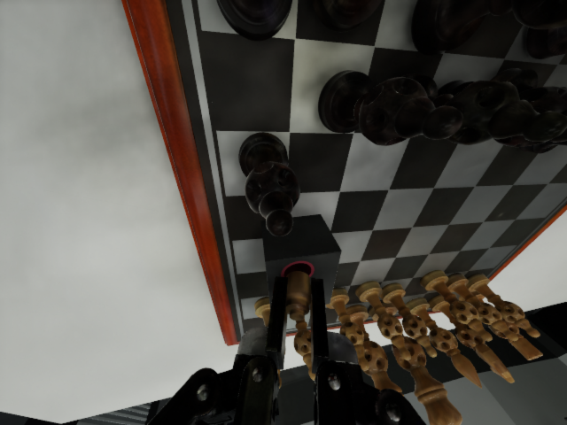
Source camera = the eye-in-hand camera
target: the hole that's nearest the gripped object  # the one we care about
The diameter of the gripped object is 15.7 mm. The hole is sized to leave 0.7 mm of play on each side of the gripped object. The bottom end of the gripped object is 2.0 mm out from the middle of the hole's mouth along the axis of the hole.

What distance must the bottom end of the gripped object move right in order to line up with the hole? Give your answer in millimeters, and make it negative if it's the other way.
1
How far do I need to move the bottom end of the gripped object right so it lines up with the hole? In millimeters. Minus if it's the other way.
1
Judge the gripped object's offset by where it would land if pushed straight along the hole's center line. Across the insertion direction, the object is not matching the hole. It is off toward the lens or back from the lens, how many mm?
Back from the lens, 2 mm.
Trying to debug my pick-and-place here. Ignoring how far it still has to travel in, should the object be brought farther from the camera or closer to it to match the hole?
Closer
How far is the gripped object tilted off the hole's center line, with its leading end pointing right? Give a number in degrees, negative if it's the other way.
14
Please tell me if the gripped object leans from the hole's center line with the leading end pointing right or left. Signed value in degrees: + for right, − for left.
14
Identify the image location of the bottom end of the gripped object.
(298, 277)
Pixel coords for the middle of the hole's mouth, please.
(297, 272)
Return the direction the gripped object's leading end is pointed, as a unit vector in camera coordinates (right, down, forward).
[0.09, -0.57, 0.81]
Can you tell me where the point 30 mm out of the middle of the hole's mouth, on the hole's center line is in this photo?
(311, 323)
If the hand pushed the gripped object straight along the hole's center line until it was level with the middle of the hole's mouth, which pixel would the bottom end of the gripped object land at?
(297, 275)
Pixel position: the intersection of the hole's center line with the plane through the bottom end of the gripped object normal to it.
(298, 275)
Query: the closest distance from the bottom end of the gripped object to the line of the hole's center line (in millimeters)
2
